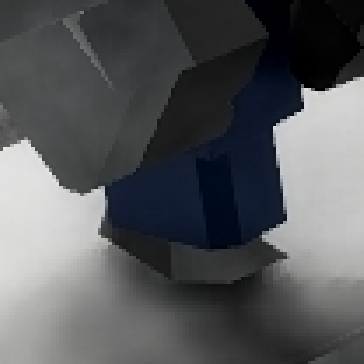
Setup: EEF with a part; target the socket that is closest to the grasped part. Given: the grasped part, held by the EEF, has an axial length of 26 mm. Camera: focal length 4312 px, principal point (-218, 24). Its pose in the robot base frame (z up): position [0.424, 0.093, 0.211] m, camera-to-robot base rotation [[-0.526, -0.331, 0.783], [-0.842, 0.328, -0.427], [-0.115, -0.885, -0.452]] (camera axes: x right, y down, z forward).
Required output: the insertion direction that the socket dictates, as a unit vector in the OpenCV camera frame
[0.12, 0.88, 0.45]
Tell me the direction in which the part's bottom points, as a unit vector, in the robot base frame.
[-0.14, 0.01, -0.99]
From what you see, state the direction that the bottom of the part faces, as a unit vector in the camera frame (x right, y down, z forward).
[0.18, 0.92, 0.34]
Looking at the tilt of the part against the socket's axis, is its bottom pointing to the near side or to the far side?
near side
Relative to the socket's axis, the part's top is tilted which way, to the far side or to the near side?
far side
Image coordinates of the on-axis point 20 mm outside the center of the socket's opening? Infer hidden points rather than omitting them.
(164, 39)
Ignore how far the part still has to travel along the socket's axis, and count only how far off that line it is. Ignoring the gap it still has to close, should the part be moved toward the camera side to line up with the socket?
No
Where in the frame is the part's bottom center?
(190, 220)
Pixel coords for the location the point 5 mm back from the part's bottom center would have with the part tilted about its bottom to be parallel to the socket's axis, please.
(186, 172)
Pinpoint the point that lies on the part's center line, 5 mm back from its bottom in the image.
(182, 169)
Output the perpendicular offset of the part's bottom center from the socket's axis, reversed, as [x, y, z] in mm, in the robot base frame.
[2.2, -0.4, 0.0]
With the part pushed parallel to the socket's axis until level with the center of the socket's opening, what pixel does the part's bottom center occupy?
(192, 246)
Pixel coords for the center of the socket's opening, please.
(181, 236)
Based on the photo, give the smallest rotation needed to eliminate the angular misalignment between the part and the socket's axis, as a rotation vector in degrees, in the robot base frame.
[0, -8, 0]
